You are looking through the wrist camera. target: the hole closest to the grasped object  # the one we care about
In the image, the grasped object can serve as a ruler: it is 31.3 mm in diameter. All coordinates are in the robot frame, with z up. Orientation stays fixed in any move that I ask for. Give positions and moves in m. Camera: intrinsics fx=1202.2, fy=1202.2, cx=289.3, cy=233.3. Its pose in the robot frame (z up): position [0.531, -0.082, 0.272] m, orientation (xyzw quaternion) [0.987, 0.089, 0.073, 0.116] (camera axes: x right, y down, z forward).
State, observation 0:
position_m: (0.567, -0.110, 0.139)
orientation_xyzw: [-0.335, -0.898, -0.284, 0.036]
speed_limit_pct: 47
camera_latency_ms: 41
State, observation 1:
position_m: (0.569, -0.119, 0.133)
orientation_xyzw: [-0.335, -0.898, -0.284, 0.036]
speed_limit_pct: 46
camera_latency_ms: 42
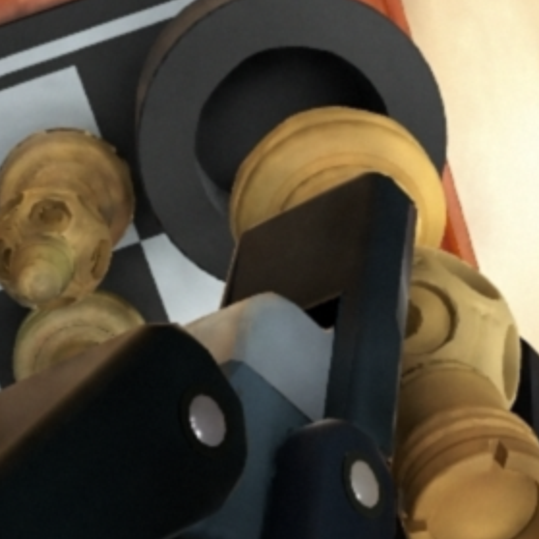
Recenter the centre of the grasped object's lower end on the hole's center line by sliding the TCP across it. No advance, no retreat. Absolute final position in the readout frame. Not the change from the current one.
(0.567, -0.117, 0.133)
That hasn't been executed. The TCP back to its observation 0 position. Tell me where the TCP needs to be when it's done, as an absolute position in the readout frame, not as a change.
(0.567, -0.110, 0.139)
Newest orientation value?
[-0.335, -0.898, -0.284, 0.036]
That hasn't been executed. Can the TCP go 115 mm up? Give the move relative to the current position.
(0.000, 0.000, 0.115)
